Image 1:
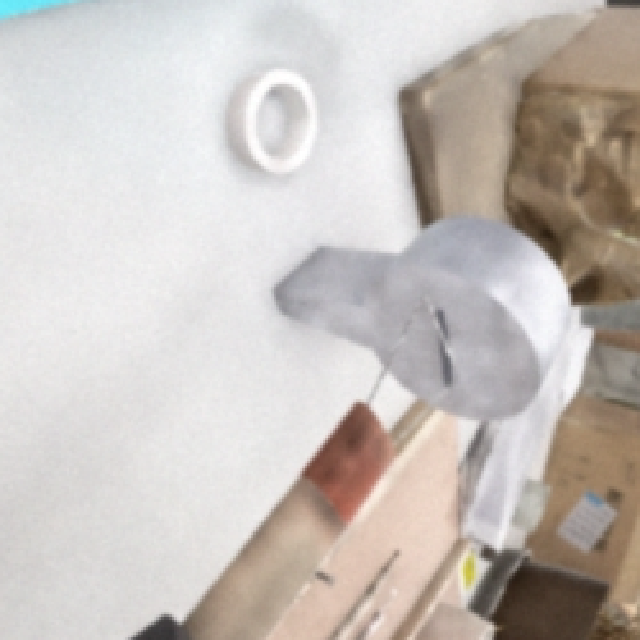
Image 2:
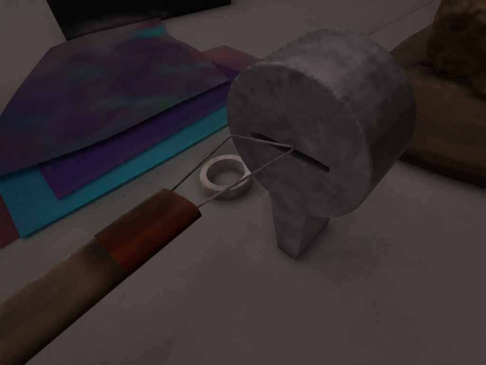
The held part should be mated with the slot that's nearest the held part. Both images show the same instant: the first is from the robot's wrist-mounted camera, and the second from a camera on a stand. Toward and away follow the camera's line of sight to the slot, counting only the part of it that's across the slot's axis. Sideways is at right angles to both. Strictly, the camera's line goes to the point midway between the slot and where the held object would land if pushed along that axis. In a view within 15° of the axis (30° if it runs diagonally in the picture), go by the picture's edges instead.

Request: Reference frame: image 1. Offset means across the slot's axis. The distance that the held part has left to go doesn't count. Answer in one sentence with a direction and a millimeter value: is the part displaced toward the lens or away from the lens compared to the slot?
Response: It is displaced 12 mm toward the lens.
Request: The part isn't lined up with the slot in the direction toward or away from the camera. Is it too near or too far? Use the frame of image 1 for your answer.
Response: Too near
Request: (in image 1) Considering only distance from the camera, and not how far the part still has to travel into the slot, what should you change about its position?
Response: Move it farther from the camera
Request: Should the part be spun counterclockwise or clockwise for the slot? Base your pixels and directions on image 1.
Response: Clockwise
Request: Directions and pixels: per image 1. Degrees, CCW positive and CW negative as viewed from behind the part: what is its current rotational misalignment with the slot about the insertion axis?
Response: 14°
